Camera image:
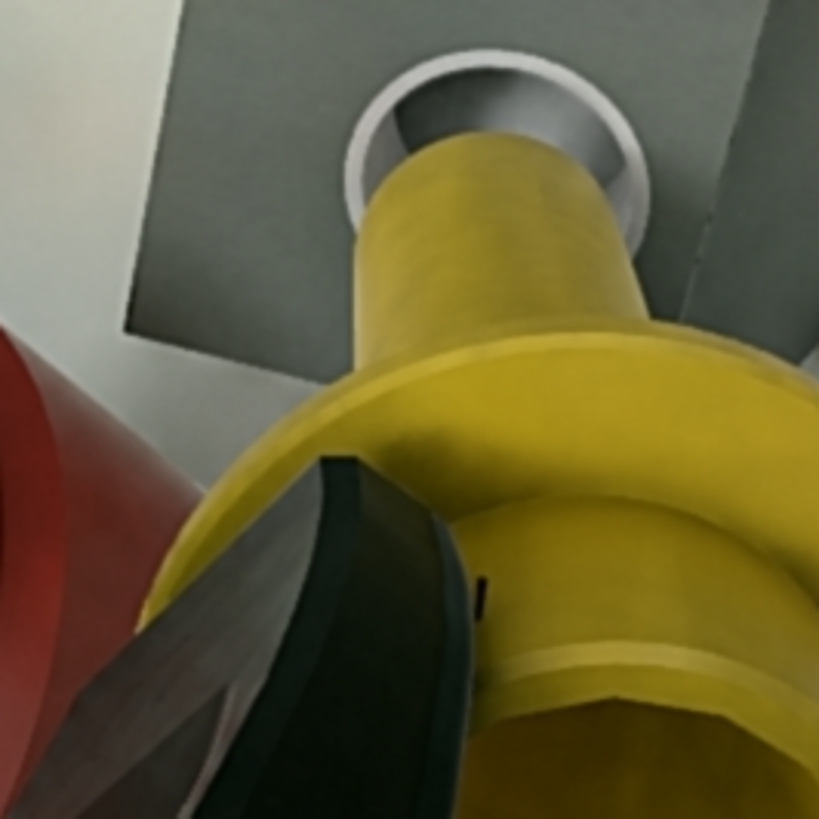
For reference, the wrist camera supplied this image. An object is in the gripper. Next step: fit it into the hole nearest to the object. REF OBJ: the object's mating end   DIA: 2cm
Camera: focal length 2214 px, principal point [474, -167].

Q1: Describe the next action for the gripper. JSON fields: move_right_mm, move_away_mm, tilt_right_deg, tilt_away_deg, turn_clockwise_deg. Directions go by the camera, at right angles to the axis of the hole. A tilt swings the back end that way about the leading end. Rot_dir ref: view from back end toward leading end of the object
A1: {"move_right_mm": -0.5, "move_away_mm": -0.9, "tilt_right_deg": -8, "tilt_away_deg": 10, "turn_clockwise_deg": 0}

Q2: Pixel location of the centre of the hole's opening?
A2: [495, 191]

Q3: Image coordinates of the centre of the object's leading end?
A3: [487, 256]

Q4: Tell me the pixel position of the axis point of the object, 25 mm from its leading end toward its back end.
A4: [511, 398]

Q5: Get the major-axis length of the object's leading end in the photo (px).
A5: 267 px

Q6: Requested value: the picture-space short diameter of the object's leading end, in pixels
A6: 252 px

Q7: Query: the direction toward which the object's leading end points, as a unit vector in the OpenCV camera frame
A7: [-0.05, -0.17, 0.98]

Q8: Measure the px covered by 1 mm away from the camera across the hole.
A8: 11.4

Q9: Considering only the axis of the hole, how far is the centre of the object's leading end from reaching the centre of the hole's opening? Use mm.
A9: 8.6 mm

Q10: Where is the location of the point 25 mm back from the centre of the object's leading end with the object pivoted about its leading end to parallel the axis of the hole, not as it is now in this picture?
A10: [442, 447]

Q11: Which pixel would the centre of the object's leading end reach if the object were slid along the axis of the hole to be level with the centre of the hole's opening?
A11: [500, 202]

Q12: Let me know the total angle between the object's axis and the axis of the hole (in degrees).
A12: 13°
